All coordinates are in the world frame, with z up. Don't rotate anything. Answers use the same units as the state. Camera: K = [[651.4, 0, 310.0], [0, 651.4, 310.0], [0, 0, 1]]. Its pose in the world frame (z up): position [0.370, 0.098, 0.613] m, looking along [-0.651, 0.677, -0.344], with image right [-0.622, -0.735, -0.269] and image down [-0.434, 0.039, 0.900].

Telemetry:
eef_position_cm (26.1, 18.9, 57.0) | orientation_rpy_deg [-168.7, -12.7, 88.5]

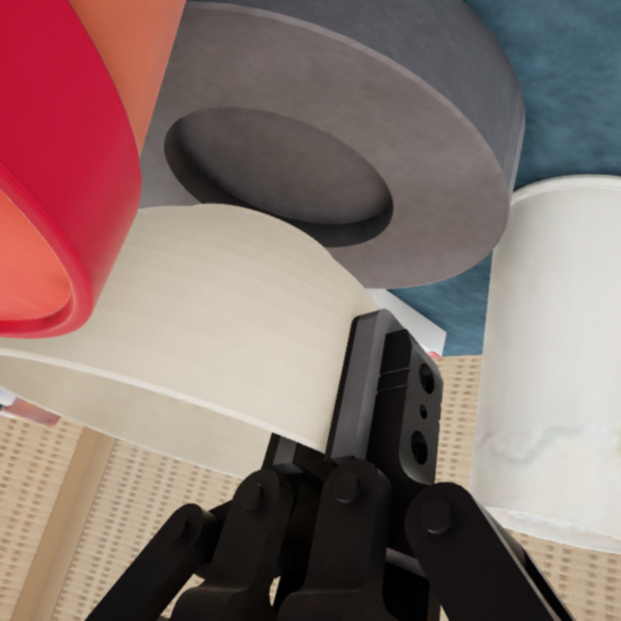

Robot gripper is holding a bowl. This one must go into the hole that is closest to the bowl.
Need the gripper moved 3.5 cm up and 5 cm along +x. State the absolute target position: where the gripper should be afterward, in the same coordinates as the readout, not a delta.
(31.1, 18.9, 60.5)

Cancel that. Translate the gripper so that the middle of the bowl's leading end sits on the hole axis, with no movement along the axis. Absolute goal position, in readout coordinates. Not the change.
(25.1, 20.3, 57.0)
